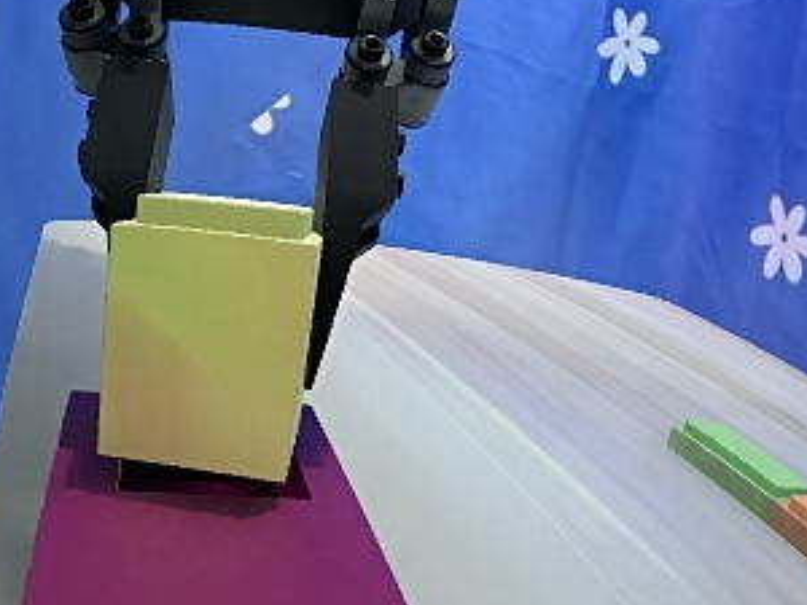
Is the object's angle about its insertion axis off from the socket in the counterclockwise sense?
No.
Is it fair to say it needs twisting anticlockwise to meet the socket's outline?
Yes
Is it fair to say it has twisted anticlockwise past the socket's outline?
No
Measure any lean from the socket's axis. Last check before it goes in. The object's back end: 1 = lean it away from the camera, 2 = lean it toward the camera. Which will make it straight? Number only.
2
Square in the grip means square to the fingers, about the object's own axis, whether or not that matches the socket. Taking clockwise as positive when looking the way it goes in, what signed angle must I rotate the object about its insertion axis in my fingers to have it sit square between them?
-7°
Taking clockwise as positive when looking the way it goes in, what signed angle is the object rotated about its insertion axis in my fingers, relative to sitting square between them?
7°
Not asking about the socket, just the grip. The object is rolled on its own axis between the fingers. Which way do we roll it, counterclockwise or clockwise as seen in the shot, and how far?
Counterclockwise, 7°
